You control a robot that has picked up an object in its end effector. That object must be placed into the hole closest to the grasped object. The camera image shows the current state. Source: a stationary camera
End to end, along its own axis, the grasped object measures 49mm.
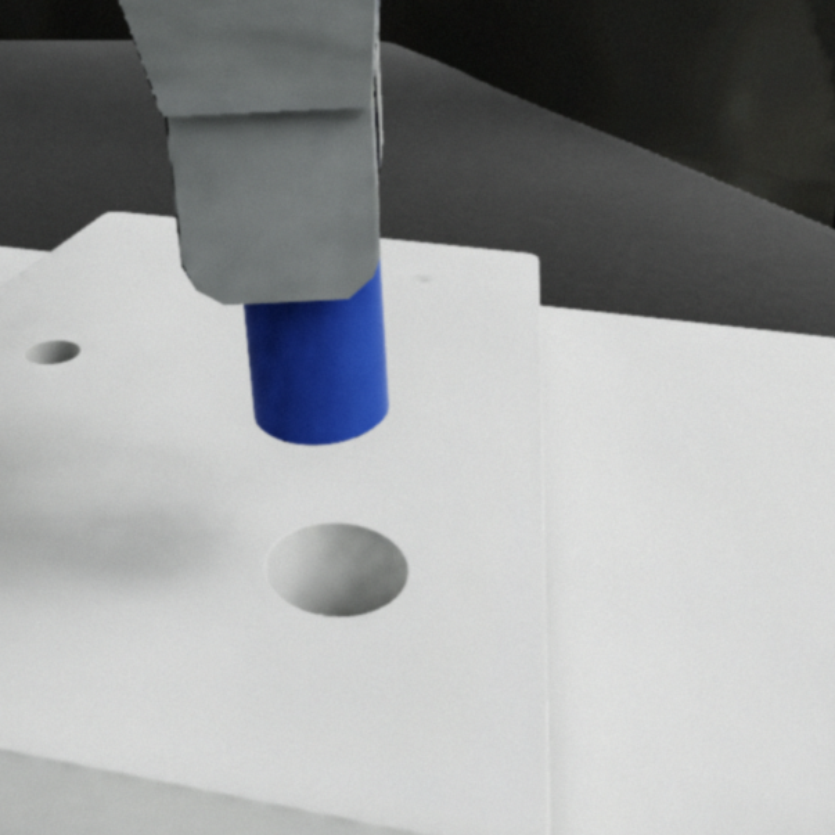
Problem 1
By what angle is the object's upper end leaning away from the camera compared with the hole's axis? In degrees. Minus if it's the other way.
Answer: 0

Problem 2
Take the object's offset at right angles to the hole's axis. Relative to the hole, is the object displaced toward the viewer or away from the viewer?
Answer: Away from the viewer

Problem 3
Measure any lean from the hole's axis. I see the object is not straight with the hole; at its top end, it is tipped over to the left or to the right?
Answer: It is tipped to the left.

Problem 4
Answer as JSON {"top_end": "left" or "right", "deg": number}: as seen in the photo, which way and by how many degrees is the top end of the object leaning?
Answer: {"top_end": "left", "deg": 6}
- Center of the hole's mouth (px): (336, 565)
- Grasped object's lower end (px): (322, 411)
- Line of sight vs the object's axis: 61°
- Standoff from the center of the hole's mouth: 18.9 mm
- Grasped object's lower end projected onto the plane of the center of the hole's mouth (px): (316, 551)
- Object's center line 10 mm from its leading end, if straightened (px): (325, 332)
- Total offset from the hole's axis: 3.5 mm
